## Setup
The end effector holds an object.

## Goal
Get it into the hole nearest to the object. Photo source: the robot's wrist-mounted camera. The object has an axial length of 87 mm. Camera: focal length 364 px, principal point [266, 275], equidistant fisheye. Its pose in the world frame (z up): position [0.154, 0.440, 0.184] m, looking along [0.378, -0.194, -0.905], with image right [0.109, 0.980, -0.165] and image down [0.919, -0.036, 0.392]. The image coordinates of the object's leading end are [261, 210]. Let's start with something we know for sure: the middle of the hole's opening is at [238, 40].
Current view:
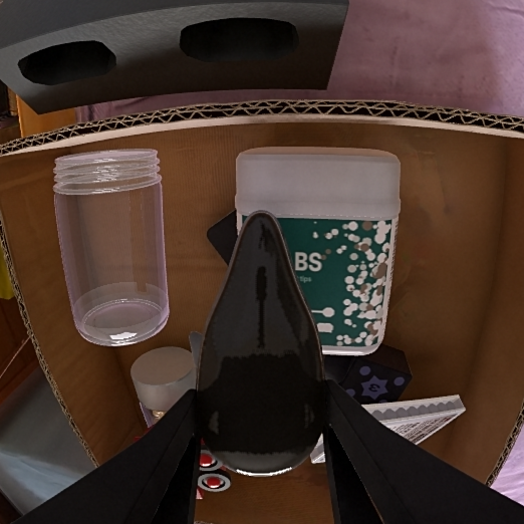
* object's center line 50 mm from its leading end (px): [261, 373]
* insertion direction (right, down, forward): [-0.01, -0.99, 0.11]
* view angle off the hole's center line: 47 deg
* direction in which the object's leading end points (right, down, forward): [0.01, -1.00, -0.05]
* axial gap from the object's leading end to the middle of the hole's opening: 60 mm
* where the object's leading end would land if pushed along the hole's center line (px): [260, 55]
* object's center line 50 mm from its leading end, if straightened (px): [264, 380]
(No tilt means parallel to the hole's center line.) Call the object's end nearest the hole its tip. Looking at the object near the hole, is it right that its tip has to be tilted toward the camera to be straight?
No
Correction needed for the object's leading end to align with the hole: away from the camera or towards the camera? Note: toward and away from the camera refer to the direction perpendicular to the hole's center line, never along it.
towards
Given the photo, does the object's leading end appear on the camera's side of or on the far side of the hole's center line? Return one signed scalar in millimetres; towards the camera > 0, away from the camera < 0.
-8
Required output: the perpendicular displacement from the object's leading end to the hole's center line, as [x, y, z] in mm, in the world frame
[-4.8, -5.2, 8.6]
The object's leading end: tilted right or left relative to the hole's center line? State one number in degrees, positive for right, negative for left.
1
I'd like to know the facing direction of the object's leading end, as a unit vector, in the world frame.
[-0.94, 0.05, -0.34]
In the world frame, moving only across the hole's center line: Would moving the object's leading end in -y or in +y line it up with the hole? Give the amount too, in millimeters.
-y, 5 mm
